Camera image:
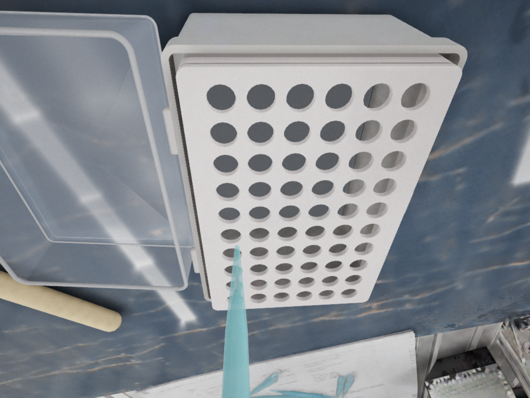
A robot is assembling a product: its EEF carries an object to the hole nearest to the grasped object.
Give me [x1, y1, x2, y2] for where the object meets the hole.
[170, 180, 310, 320]
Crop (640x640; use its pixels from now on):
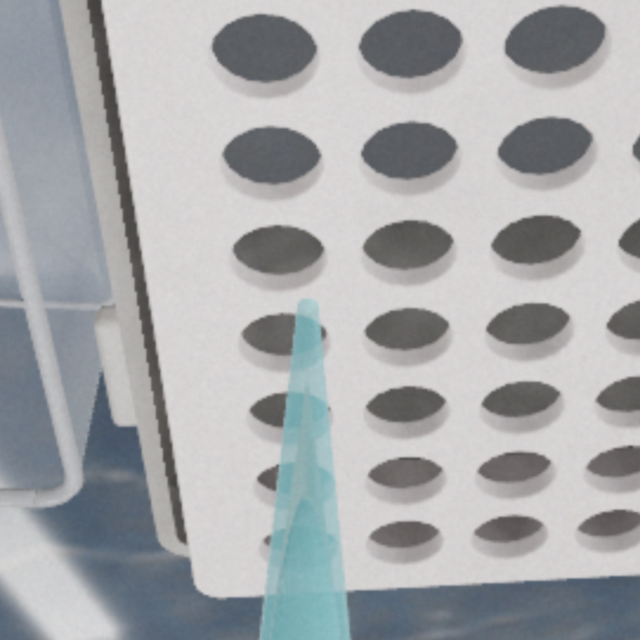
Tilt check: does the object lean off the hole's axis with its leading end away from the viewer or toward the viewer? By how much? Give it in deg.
0 degrees
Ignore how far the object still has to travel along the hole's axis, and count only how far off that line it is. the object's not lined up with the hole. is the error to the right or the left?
to the right
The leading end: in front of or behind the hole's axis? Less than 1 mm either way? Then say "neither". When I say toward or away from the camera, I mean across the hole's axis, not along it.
In front
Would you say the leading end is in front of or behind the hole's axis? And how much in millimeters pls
2.1 mm in front
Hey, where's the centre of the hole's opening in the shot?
(278, 260)
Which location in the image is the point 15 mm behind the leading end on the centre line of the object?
(306, 470)
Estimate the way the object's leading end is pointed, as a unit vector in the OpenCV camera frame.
[-0.06, -0.64, 0.76]
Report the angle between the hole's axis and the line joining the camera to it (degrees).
47
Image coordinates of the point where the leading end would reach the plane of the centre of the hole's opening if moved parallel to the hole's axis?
(307, 242)
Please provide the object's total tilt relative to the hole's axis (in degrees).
1
